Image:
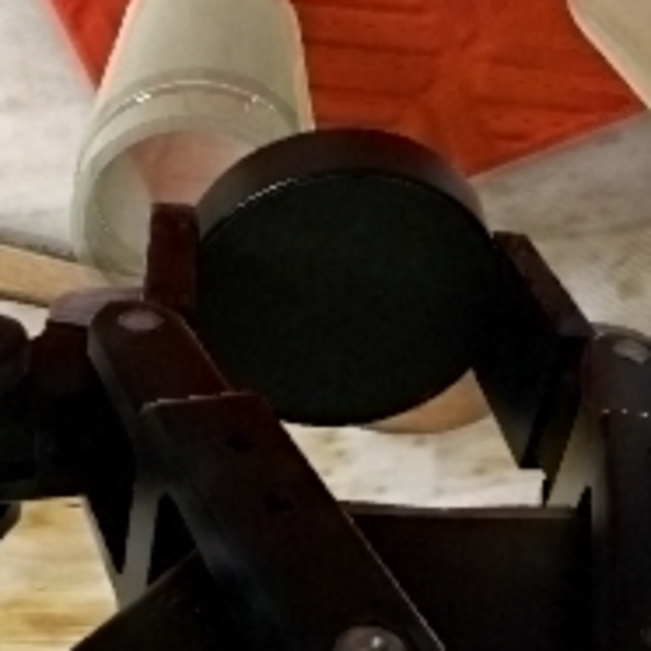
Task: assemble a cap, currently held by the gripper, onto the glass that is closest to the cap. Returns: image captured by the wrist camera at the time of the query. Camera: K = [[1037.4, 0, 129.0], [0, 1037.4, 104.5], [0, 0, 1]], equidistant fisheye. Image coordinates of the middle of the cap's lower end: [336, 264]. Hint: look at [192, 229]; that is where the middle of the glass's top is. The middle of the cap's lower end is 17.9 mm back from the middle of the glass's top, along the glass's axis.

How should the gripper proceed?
Swing the cap's rear end 5 degrees closer to the camera, pivoting on its leading end. Move the cap 24 mm left and 3 mm farther from the camera. Then guide it straight on.
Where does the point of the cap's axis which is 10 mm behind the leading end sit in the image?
[341, 302]
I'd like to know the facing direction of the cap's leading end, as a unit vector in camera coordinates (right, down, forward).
[0.09, -0.46, 0.88]
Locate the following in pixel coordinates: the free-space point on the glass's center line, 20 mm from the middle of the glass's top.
[185, 291]
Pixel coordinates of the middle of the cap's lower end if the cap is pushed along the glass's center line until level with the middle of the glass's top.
[329, 210]
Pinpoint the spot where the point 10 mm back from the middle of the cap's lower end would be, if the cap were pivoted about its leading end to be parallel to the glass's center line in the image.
[341, 298]
